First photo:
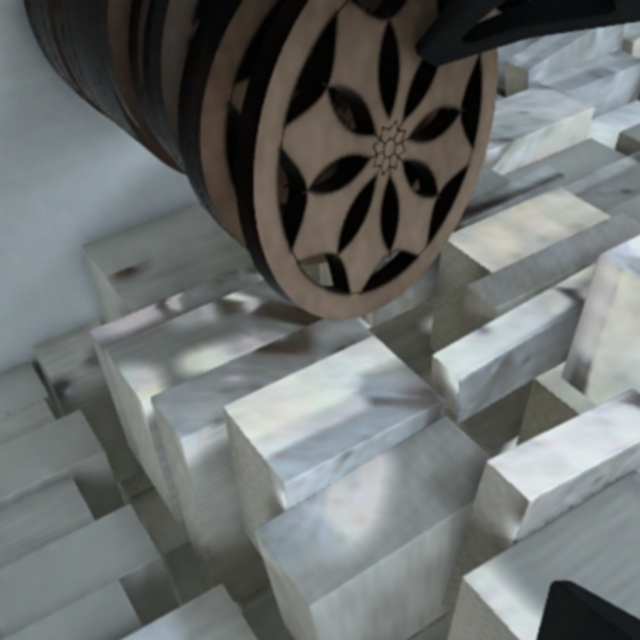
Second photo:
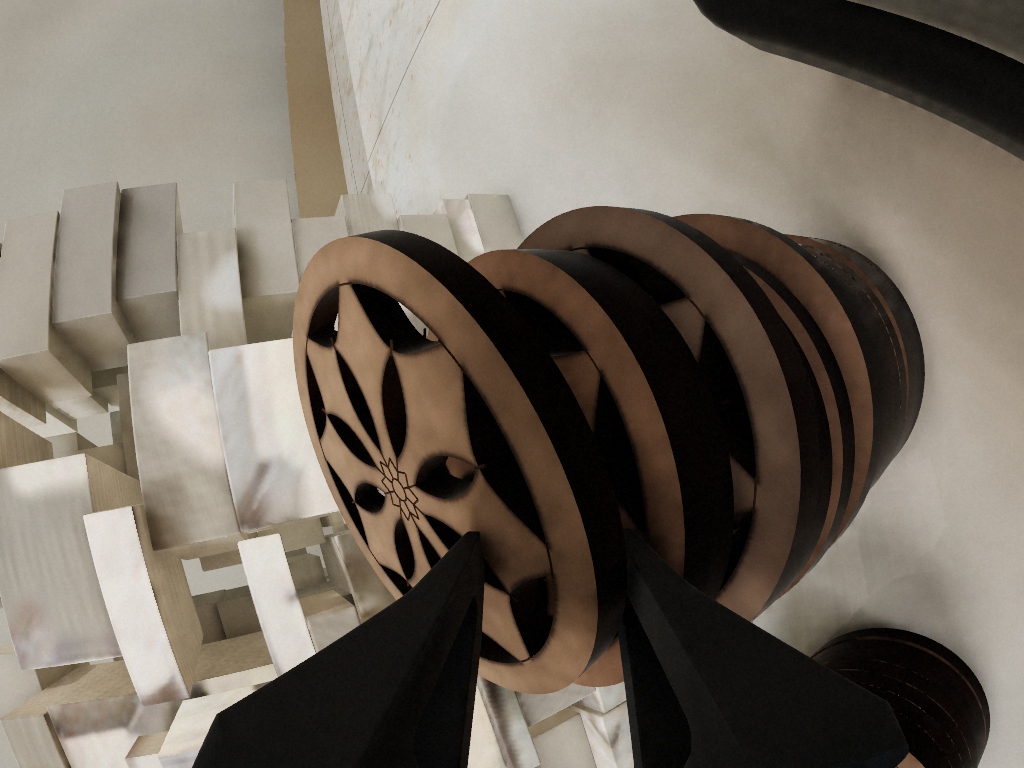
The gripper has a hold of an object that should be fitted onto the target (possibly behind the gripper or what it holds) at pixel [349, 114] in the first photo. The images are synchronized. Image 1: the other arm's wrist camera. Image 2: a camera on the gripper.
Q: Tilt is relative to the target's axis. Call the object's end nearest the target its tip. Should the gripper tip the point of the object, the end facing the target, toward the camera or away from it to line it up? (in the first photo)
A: Away from it
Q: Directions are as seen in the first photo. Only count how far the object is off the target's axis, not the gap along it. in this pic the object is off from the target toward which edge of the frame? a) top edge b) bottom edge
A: b
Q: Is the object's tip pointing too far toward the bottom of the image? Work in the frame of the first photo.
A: Yes
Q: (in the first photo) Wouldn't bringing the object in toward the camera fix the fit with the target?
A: No
